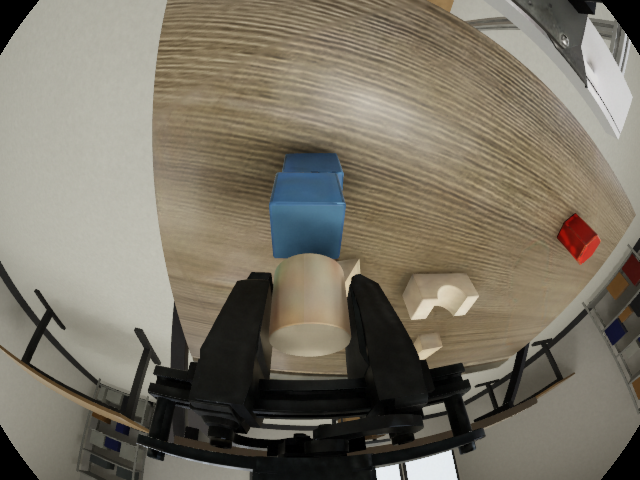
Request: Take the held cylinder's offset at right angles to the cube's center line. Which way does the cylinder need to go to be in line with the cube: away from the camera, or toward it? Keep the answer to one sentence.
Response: It needs to go toward the camera.
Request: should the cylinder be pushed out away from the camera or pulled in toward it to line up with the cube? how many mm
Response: pulled in toward the camera, 15.5 mm
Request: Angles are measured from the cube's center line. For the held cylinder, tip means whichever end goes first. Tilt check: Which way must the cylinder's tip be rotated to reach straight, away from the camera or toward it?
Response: The tip must be rotated 5° away from the camera.
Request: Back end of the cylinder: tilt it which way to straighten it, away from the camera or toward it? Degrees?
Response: Toward the camera, 5°
